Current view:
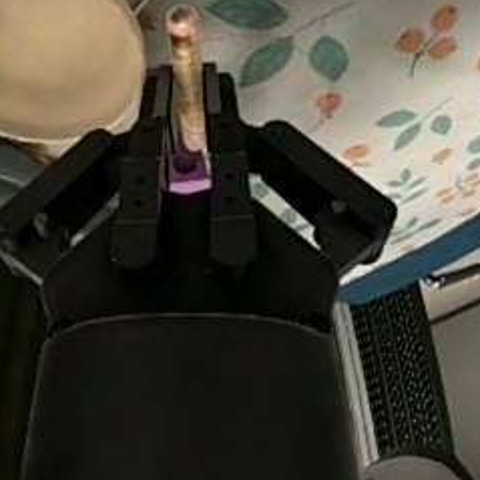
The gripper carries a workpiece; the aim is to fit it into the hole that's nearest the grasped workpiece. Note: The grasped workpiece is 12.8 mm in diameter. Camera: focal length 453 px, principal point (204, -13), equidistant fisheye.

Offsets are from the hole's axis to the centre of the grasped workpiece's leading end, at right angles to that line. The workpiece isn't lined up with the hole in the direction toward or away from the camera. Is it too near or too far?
Too far
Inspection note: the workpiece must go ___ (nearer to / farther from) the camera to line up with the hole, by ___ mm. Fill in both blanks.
Nearer to, 7.4 mm
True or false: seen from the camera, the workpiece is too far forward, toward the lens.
False
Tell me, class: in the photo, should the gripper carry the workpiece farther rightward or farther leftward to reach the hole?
It should carry it farther leftward.
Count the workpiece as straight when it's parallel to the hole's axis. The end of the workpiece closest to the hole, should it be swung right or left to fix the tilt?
It should be swung left.
